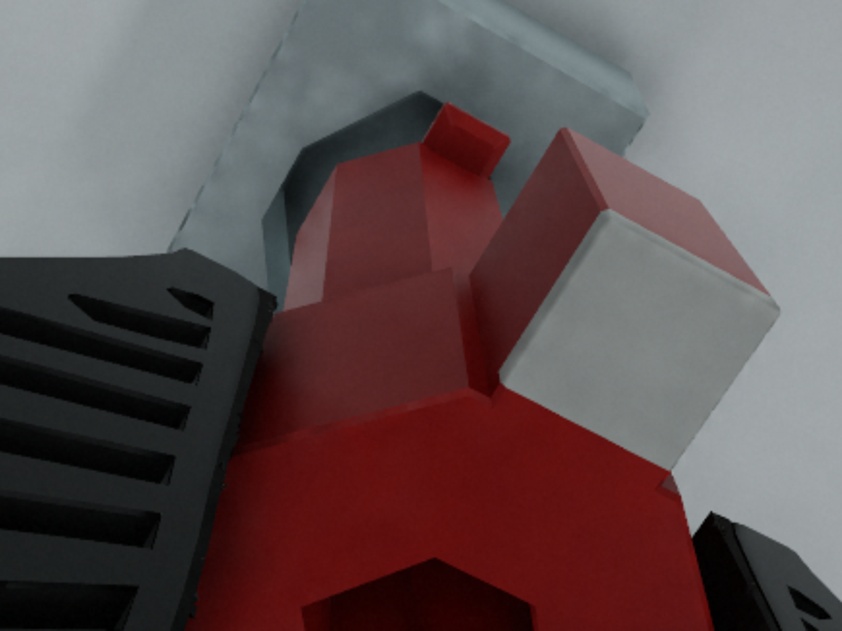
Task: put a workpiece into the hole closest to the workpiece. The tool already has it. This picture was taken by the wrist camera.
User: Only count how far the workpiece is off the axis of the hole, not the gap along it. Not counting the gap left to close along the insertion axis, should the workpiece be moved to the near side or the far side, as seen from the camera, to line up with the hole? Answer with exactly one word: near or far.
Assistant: far
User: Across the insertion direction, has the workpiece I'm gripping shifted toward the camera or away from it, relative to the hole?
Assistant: It has shifted toward the camera.
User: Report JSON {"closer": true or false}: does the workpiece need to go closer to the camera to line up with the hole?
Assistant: {"closer": false}
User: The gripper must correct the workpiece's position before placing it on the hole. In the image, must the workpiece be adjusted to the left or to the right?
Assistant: To the left
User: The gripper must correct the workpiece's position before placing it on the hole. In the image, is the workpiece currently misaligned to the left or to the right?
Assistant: To the right
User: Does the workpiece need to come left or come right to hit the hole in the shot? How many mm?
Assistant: Left, 2.8 mm
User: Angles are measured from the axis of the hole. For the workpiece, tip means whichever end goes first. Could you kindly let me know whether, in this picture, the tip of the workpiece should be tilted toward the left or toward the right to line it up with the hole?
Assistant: The tip should be tilted toward the right.
